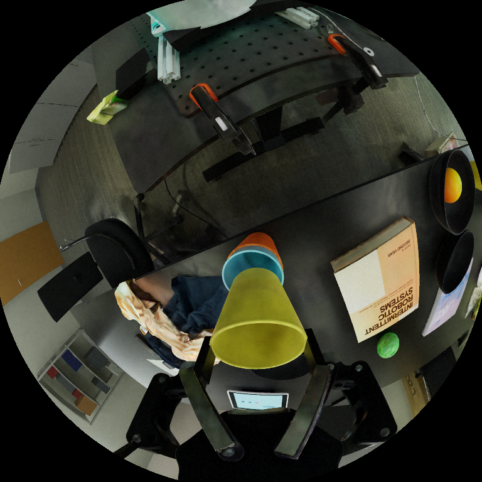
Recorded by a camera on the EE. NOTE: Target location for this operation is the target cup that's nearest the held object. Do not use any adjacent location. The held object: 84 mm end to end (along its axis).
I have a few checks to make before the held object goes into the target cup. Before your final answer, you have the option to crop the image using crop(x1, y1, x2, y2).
crop(200, 220, 380, 400)
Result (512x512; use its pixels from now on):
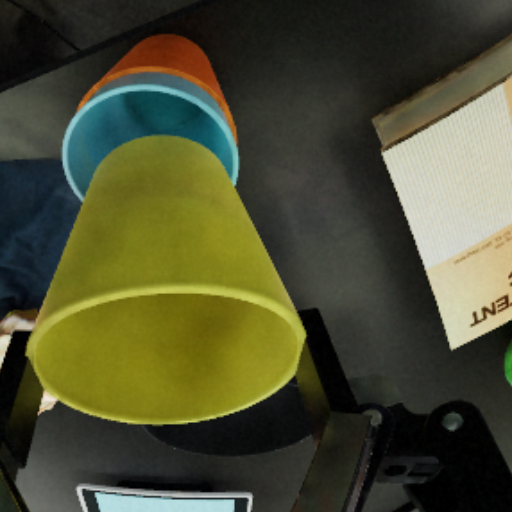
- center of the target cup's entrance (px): (148, 166)
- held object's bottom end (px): (159, 190)
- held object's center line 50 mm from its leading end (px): (164, 284)
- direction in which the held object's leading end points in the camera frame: [0.04, -0.40, 0.92]
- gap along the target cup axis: 17 mm
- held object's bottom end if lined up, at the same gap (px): (143, 190)
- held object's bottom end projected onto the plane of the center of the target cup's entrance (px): (163, 166)
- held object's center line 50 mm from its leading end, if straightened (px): (143, 279)

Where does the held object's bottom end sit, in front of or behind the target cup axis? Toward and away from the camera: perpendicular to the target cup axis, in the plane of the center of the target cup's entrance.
in front

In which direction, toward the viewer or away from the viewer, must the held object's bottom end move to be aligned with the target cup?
away

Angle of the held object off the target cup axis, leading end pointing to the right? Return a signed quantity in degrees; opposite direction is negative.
-8
